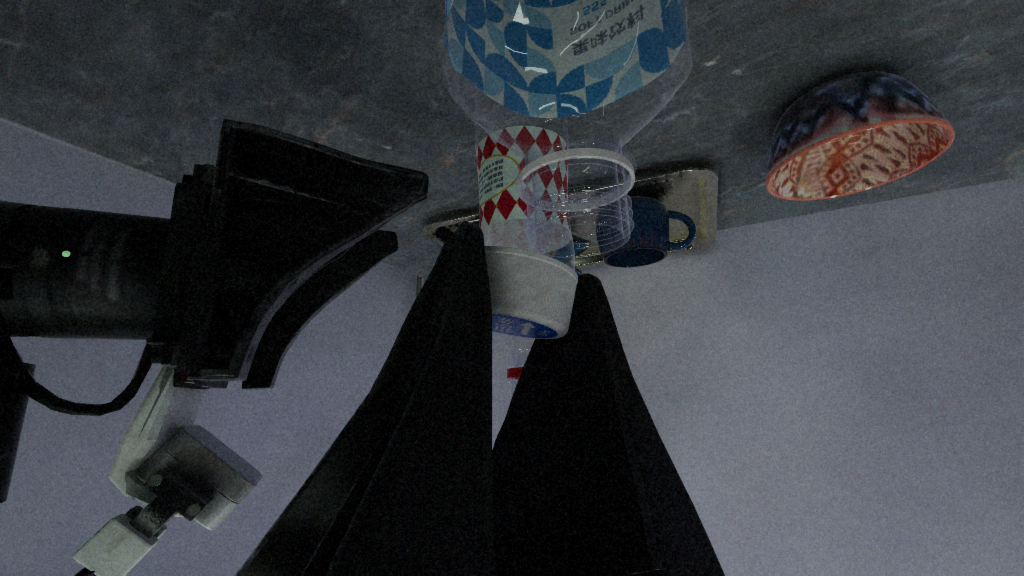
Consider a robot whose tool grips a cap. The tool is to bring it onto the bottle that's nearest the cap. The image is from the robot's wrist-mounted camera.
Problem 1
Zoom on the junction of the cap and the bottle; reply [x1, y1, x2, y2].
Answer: [390, 140, 740, 490]
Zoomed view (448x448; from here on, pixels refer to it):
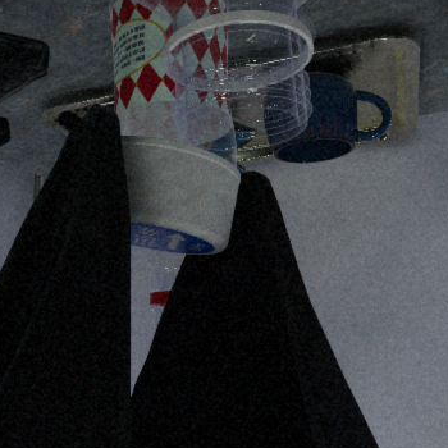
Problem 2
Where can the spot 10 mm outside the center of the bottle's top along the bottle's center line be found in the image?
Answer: (243, 181)
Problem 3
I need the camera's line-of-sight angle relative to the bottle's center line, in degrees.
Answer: 70°
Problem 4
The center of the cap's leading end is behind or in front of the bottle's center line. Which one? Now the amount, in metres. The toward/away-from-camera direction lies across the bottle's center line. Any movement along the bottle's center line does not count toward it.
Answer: Behind, 0.002 m
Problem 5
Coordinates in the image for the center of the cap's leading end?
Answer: (164, 165)
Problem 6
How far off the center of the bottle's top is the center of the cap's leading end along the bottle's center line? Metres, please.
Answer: 0.005 m
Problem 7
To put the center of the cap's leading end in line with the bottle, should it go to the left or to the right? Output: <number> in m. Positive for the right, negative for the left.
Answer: 0.015
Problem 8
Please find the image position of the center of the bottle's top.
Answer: (239, 131)
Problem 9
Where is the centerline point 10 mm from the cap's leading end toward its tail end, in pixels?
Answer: (154, 214)
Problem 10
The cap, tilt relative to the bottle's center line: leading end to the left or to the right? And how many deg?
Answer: Right, 12°
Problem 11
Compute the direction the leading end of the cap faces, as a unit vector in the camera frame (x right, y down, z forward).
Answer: [0.18, -0.95, 0.26]
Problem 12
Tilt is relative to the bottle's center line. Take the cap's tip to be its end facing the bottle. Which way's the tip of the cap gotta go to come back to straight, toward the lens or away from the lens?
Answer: Toward
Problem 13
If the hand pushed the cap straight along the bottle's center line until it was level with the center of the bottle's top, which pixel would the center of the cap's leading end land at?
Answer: (163, 140)
